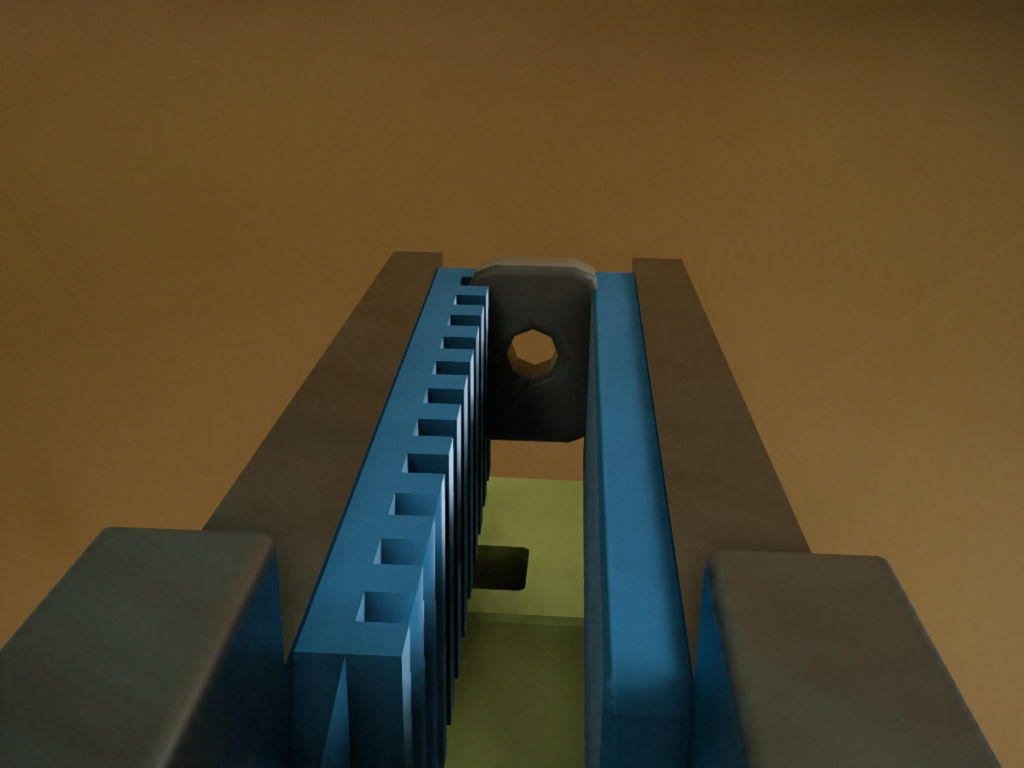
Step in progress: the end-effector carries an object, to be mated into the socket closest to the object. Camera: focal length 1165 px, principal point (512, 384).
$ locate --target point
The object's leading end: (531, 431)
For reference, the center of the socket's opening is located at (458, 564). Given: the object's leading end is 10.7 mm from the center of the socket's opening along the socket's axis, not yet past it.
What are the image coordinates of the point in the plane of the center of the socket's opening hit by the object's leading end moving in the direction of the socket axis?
(526, 565)
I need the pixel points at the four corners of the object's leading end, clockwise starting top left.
(473, 418), (592, 422), (594, 445), (465, 441)
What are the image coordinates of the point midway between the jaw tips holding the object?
(533, 366)
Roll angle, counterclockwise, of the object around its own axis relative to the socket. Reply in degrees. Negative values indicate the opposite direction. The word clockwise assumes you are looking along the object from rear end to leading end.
0
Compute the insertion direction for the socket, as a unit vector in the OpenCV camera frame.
[-0.03, 0.96, 0.26]
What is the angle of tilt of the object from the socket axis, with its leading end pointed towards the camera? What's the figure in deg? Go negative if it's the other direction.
3
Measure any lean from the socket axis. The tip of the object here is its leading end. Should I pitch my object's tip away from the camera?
Yes.
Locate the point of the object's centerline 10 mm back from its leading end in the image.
(535, 296)
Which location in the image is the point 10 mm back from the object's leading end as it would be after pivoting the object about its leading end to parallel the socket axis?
(535, 297)
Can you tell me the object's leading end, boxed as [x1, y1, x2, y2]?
[465, 418, 594, 445]
